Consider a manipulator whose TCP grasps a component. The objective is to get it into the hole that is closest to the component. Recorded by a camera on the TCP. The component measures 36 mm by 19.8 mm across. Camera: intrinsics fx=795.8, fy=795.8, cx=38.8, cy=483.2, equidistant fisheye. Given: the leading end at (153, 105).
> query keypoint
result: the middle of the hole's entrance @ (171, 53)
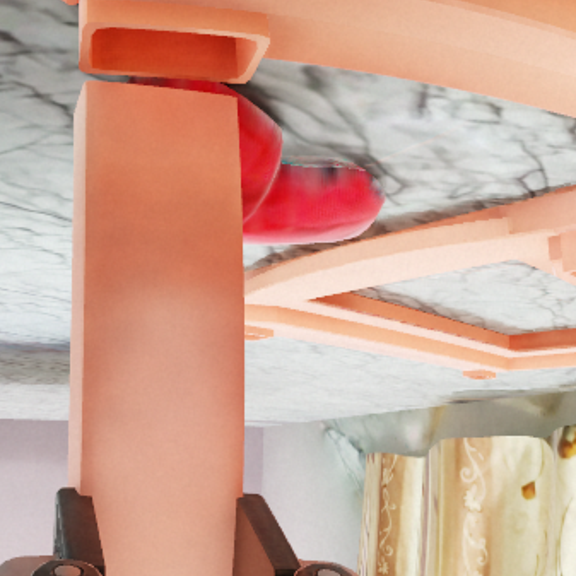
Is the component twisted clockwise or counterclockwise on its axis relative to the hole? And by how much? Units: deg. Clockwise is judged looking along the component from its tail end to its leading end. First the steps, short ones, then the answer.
Across its leading end, its midline runs from (78, 99) to (226, 114)
Matched to the hole, that would run from (77, 102) to (228, 111)
So it's rolled about 5° clockwise
Answer: Clockwise, 5°
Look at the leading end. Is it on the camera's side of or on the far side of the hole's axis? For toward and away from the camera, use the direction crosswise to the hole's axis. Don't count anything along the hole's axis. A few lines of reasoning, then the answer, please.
Leading end at (153, 105), hole at (171, 53)
Gap along the axis ≈ 6.7 mm
Pushed straight in, it lands at (153, 81)
Its miss has a component of 28.2 px away from the camera
Scale that way ≈ 1.99 px/mm
Offset = 28.2 / 1.99 = 14.2 mm
Answer: Far side
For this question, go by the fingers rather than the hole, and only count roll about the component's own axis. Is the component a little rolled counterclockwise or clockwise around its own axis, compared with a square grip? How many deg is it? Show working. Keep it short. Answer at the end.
Across its leading end, its midline runs from (78, 99) to (226, 114)
Square in the fingers, that would run from (77, 101) to (227, 112)
So it's rolled about 3° clockwise
Answer: Clockwise, 3°
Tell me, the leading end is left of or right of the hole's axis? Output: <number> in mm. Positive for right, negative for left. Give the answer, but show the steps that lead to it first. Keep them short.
Leading end at (153, 105), hole at (171, 53)
Gap along the axis ≈ 6.7 mm
Pushed straight in, it lands at (153, 81)
Its miss has a component of 19.0 px left
Scale that way ≈ 4.33 px/mm
Offset = 19.0 / 4.33 = 4.4 mm
Answer: -4.4
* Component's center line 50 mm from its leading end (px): (155, 307)
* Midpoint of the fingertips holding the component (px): (155, 529)
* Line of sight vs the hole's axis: 60°
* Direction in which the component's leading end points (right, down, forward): [0.02, -1.00, -0.01]
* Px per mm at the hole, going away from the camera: 2.1
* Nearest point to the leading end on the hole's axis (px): (172, 78)
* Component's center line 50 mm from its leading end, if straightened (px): (155, 308)
